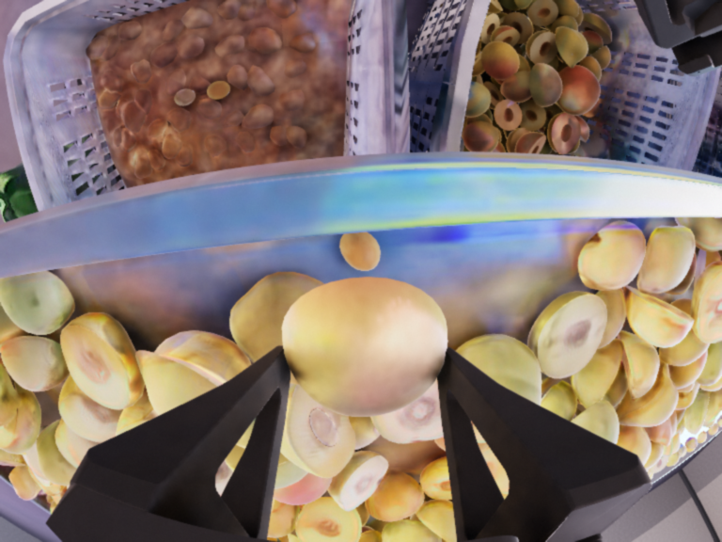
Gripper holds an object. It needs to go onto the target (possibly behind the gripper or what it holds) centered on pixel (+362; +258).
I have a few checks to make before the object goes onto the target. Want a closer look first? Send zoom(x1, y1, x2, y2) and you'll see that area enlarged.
zoom(240, 220, 480, 460)
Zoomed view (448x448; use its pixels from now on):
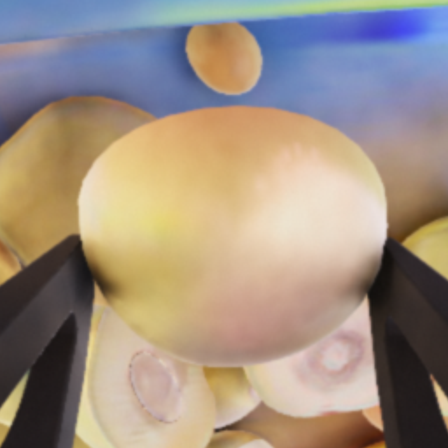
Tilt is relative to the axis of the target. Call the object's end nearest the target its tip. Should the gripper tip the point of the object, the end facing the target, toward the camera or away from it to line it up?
Away from it
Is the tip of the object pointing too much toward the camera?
Yes
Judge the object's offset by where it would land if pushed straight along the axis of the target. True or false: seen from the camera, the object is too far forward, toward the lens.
True
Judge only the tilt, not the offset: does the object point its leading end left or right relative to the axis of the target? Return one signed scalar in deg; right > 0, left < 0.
8
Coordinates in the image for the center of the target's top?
[228, 70]
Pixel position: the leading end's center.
[234, 221]
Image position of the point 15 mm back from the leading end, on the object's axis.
[234, 291]
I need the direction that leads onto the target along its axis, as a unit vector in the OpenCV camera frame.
[-0.12, -0.53, 0.84]
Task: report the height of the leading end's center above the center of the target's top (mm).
53
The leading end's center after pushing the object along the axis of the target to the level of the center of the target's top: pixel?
[206, 72]
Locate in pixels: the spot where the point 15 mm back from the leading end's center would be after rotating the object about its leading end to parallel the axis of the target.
[245, 284]
